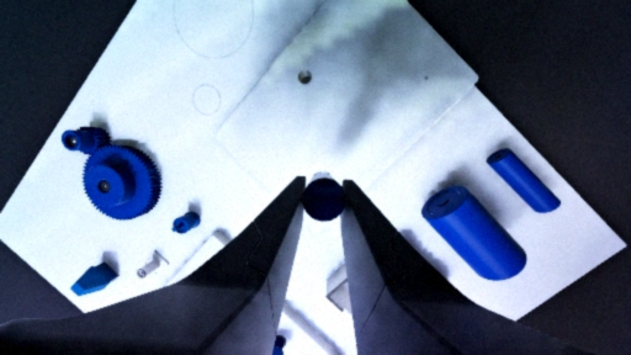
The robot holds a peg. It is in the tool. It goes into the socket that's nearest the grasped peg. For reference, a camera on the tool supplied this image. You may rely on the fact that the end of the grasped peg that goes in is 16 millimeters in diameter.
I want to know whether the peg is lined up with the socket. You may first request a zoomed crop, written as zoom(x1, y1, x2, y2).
zoom(250, 130, 380, 260)
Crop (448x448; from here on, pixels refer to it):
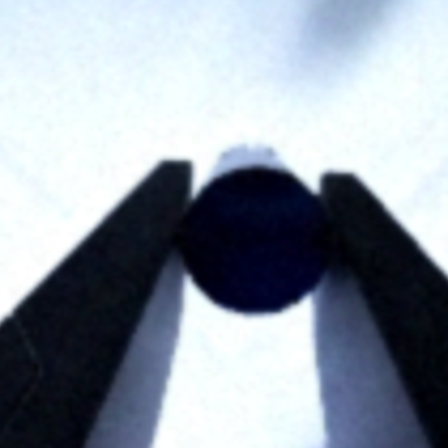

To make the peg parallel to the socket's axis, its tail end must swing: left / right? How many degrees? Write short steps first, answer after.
Leading end at (249, 195)
30 mm back along its center line: (251, 217)
If it were straight, that would be at (235, 240)
The difference has a component of 15.9 px right
At about 7.63 px/mm, that's 15.9 / 7.63 = 2.1 mm
Its tail end leans asin(2.1 / 30) = 4° that way, so its leading end points left
Final answer: 4° left

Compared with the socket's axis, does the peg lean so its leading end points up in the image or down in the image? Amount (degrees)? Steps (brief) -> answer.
Leading end at (249, 195)
30 mm back along its center line: (251, 217)
If it were straight, that would be at (235, 240)
The difference has a component of 23.3 px up in the image
At about 7.37 px/mm, that's 23.3 / 7.37 = 3.2 mm
Its tail end leans asin(3.2 / 30) = 6° that way, so its leading end points down in the image
Final answer: 6° down

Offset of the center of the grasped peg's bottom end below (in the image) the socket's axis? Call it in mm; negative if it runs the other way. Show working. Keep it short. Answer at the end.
Leading end at (249, 195), socket at (250, 182)
Gap along the axis ≈ 27.2 mm
Pushed straight in, it lands at (257, 169)
Its miss has a component of 12.7 px up in the image
Scale that way ≈ 4.69 px/mm
Offset = 12.7 / 4.69 = 2.7 mm
Final answer: -2.7

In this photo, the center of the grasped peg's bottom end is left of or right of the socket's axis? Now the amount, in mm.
1.3 mm right
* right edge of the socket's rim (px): (291, 183)
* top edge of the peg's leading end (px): (249, 149)
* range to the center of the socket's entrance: 15.3 cm
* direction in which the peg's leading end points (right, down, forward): [0.02, -0.05, 1.00]
